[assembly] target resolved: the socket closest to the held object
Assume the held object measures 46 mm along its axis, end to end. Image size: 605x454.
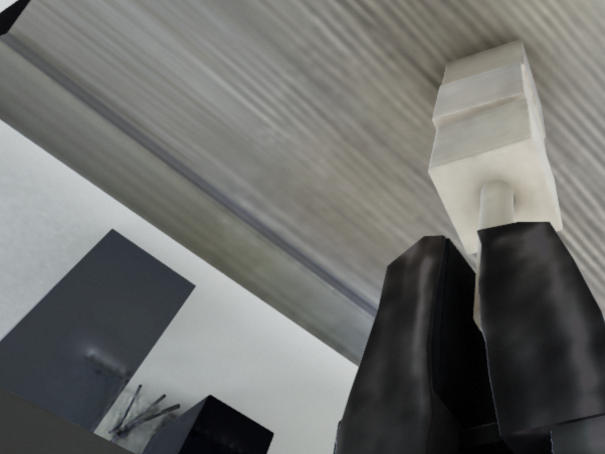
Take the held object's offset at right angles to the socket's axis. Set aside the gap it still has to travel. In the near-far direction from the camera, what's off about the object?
It's too near the camera.
